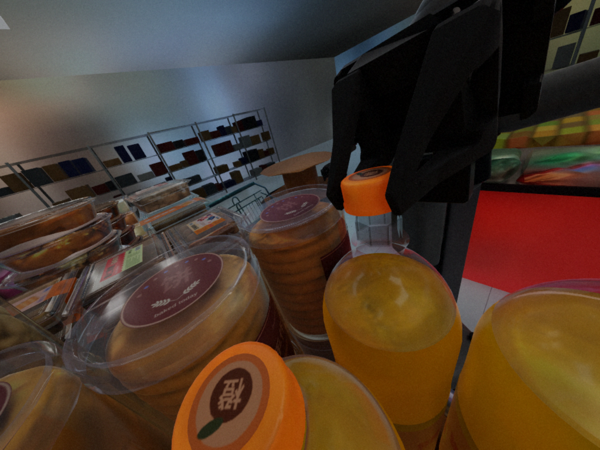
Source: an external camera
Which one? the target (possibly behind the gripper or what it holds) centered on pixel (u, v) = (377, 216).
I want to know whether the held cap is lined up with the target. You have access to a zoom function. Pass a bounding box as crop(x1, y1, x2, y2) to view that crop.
crop(330, 160, 440, 270)
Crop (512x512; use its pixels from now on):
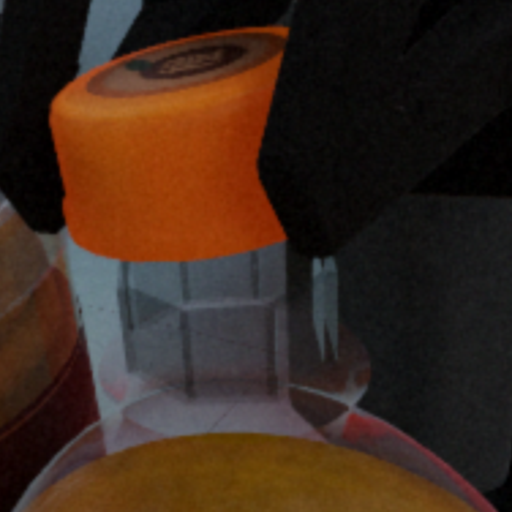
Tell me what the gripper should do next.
Swing the held cap's top 4 deg right and 3 deg closer to the camera, pivoting on its lower end. Move the held cap 0.001 m right and 0.002 m farther from the camera. Then slide it straight on.
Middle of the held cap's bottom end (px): (203, 200)
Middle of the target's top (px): (220, 260)
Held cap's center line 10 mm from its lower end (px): (190, 119)
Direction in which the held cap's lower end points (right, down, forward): [0.29, 0.87, 0.39]
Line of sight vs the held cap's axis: 68 deg
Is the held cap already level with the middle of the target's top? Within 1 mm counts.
No
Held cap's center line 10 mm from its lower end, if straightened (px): (197, 120)
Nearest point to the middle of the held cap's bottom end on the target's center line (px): (215, 192)
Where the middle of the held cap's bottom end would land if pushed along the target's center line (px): (208, 269)
